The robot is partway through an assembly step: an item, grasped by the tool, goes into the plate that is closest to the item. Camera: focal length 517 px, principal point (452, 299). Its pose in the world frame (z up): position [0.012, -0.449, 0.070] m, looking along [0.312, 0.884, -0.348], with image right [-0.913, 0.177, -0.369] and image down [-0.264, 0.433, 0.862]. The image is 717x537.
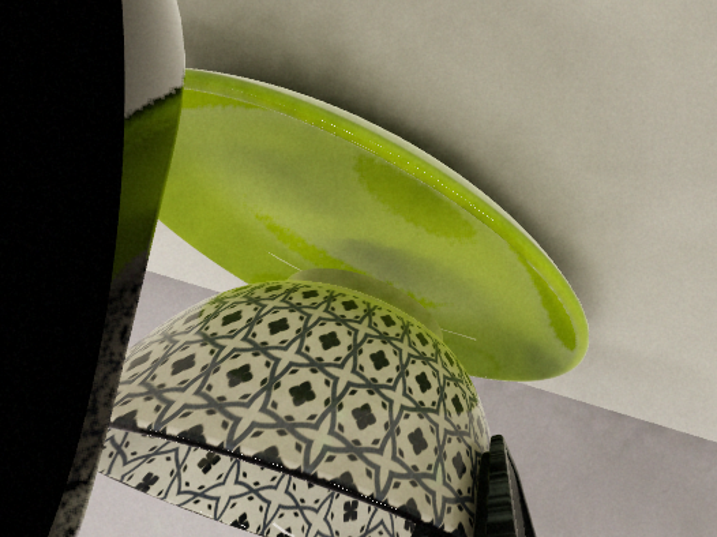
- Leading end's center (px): (362, 320)
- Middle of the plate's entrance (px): (343, 278)
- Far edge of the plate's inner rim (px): (325, 325)
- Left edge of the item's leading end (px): (282, 286)
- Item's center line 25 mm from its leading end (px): (334, 390)
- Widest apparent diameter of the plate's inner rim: 533 px
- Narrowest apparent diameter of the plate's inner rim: 171 px
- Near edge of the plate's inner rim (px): (386, 163)
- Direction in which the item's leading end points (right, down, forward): [0.24, -0.80, 0.55]
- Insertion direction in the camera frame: [0.37, -0.86, 0.35]
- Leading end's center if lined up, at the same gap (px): (331, 300)
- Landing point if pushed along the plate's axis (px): (373, 299)

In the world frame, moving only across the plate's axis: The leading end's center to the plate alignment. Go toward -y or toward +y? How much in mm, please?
10.6 mm -y

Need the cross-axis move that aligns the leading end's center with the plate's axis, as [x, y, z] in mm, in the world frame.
[7.1, -10.6, 0.0]

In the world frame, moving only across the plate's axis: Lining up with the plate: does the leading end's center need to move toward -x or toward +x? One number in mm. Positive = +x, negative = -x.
7.1

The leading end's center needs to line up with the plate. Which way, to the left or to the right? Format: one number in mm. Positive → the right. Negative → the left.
-11.4

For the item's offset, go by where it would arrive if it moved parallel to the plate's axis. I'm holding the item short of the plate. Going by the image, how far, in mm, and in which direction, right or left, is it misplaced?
11.4 mm, right

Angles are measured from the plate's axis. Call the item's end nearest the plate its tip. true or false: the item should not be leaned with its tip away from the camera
true

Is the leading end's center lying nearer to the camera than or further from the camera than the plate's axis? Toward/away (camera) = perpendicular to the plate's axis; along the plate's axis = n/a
Further
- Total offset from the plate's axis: 12.8 mm
